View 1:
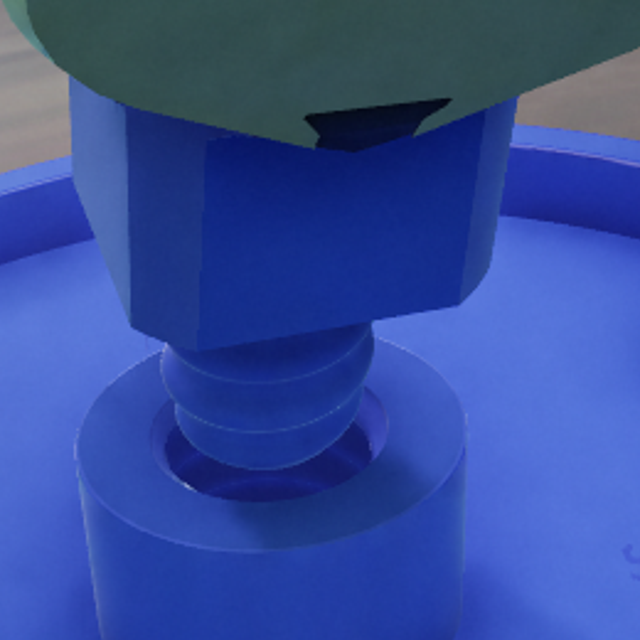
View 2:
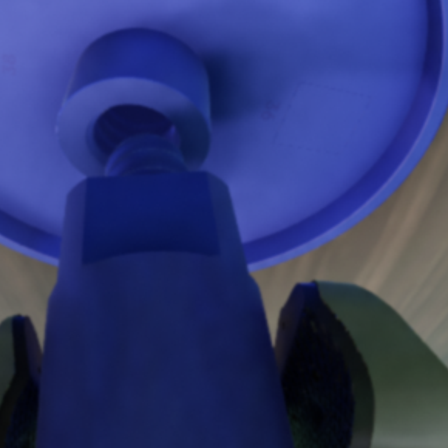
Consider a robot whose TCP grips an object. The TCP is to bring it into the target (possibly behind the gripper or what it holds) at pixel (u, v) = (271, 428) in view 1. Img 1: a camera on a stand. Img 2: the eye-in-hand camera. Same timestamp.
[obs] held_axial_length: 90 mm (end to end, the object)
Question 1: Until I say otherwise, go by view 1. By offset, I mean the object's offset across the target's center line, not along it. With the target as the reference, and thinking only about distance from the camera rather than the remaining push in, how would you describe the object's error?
Closer to the camera than the target
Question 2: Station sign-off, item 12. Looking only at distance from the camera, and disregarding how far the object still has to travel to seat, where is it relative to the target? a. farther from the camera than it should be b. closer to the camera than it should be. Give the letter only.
b
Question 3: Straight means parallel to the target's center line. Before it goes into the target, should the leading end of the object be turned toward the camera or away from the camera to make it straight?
toward
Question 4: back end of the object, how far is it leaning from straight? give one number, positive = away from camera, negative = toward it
-6°
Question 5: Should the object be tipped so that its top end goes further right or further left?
left
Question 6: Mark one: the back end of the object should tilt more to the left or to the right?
left
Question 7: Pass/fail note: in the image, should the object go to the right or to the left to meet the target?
To the right
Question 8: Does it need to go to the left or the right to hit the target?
right
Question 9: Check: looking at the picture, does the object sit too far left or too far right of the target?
Too far left
